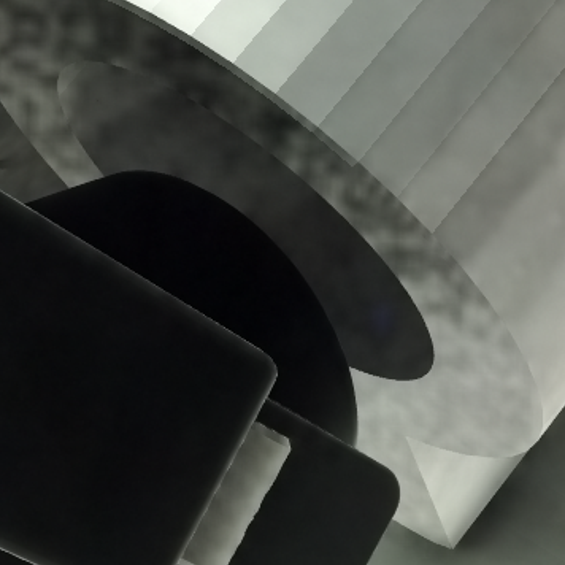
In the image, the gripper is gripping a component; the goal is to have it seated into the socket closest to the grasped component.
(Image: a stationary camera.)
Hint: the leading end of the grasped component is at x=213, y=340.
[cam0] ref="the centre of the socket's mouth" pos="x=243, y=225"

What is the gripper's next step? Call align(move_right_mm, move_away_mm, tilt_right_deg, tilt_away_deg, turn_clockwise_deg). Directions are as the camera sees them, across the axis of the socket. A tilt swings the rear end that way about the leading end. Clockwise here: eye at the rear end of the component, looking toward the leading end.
align(-6.0, -0.9, 12, 20, 0)
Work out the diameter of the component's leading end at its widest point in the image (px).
392 px
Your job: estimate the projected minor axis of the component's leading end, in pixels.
220 px
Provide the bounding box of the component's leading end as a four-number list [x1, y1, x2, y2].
[70, 165, 363, 507]
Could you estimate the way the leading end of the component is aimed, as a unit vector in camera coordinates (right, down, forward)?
[0.63, -0.49, 0.61]
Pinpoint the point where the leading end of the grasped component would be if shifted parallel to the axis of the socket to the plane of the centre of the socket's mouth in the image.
x=280, y=258
